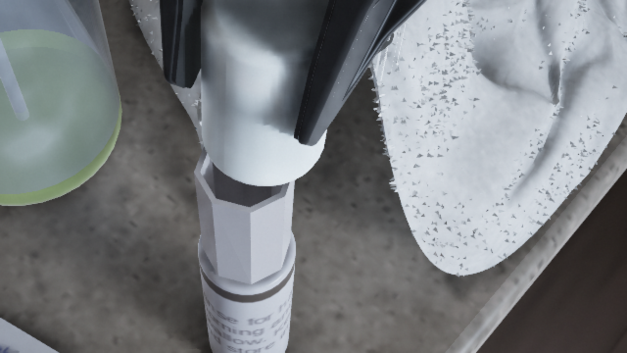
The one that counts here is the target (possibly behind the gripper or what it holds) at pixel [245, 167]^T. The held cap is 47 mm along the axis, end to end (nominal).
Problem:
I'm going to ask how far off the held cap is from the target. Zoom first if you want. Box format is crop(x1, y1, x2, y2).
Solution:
crop(80, 0, 370, 290)
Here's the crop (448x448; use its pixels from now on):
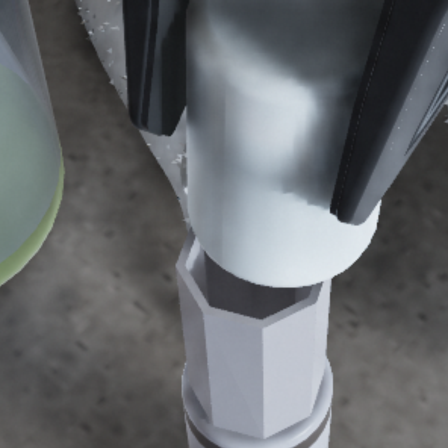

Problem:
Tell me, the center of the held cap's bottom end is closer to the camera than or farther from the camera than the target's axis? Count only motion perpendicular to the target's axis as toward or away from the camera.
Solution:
farther

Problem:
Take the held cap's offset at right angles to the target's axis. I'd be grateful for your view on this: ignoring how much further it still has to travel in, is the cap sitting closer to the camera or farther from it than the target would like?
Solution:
farther

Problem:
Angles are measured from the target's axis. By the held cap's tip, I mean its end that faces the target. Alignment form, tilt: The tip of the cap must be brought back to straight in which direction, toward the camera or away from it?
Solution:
The tip must be brought back 4° away from the camera.

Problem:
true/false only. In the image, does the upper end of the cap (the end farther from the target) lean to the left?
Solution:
false

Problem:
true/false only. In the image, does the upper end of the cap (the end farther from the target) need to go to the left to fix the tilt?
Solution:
true

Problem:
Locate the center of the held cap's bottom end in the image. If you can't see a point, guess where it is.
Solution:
(282,214)

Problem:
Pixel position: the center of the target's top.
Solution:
(254,259)

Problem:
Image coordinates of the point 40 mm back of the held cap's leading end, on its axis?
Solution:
(296,42)

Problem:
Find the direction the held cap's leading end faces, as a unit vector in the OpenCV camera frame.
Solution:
[-0.09, 0.55, 0.83]

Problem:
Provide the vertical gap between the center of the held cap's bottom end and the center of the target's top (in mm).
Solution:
2.5 mm

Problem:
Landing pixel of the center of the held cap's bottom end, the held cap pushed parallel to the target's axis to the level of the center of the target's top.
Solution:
(282,222)

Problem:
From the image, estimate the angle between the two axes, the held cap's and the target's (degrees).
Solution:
5 degrees
